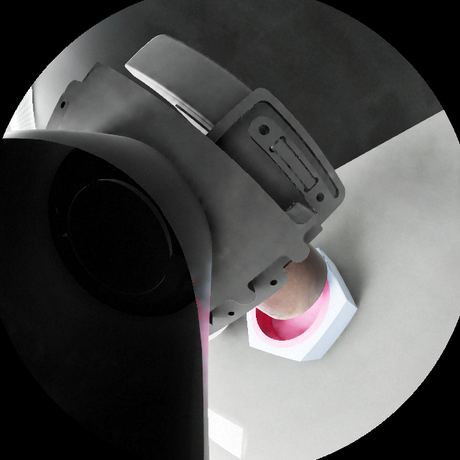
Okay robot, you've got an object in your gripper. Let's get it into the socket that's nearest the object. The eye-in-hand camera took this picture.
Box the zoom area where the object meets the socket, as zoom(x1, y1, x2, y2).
zoom(230, 200, 400, 370)
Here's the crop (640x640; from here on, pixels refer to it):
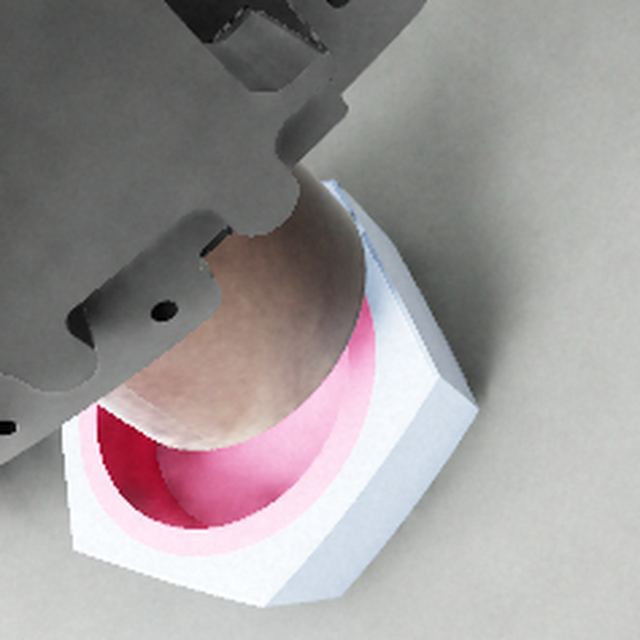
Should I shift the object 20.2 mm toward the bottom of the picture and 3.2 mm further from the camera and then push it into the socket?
Not yet. Tilt the object's back end 7.0° toward the bottom of the picture and 6.6° nearer to the camera, pivoting on its leading end. Then make that move, and push it straight in.
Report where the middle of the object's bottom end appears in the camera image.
[233, 309]
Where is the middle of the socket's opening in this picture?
[208, 379]
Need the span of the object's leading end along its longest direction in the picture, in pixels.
301
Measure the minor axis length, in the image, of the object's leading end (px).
202
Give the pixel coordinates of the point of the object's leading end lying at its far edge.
[151, 276]
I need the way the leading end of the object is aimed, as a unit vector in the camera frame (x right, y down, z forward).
[0.74, 0.62, 0.28]
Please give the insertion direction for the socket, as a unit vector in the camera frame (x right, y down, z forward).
[0.76, 0.51, 0.41]
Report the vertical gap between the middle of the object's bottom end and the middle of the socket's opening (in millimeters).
9.1
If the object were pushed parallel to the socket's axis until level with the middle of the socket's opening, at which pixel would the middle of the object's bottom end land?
[250, 319]
